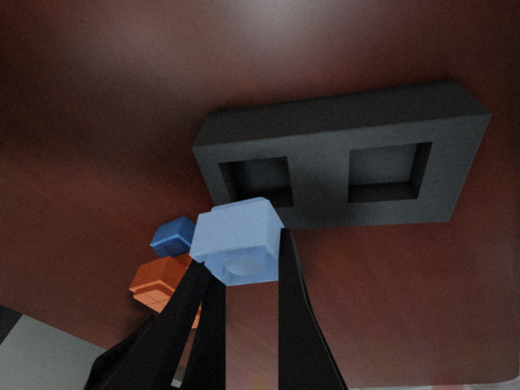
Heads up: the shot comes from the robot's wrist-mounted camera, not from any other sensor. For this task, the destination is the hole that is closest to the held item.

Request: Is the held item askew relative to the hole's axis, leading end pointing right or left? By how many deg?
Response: Left, 3 degrees
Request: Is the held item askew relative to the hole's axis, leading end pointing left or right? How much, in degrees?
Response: Left, 3 degrees
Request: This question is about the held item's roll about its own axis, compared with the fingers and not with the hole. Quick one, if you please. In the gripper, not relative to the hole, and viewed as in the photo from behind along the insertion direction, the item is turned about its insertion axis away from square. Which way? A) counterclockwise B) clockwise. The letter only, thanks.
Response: A
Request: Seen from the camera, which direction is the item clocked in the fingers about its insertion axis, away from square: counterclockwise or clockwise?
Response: counterclockwise
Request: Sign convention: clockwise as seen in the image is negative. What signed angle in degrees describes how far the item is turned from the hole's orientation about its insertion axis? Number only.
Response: 11
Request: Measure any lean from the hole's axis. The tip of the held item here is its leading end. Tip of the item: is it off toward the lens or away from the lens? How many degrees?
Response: Toward the lens, 7°
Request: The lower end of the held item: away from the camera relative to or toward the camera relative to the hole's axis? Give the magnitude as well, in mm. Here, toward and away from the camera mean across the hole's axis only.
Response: Toward, 0.8 mm
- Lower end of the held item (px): [248, 218]
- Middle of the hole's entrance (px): [257, 186]
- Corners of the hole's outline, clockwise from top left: [217, 163], [286, 156], [293, 206], [234, 210]
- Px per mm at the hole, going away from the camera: 1.4
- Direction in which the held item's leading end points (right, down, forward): [0.05, -0.77, 0.64]
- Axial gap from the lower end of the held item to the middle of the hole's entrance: 23.9 mm
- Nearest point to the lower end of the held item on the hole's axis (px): [252, 220]
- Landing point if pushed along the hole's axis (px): [254, 184]
